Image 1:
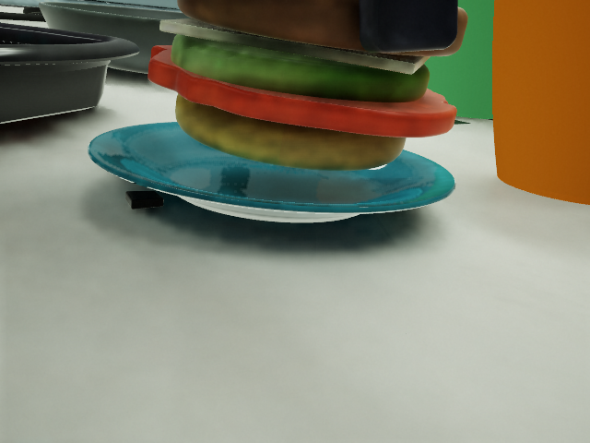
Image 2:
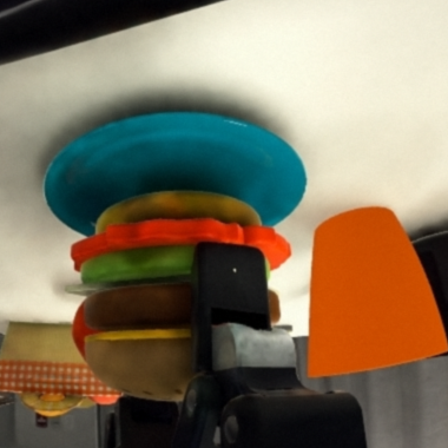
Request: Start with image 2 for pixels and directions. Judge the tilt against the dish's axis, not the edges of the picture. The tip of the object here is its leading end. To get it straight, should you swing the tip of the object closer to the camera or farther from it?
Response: farther
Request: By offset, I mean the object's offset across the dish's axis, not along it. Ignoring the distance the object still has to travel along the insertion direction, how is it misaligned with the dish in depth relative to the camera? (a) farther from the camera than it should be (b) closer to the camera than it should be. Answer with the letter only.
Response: a
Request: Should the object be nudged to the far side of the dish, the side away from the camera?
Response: No
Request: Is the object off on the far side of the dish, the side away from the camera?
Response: Yes
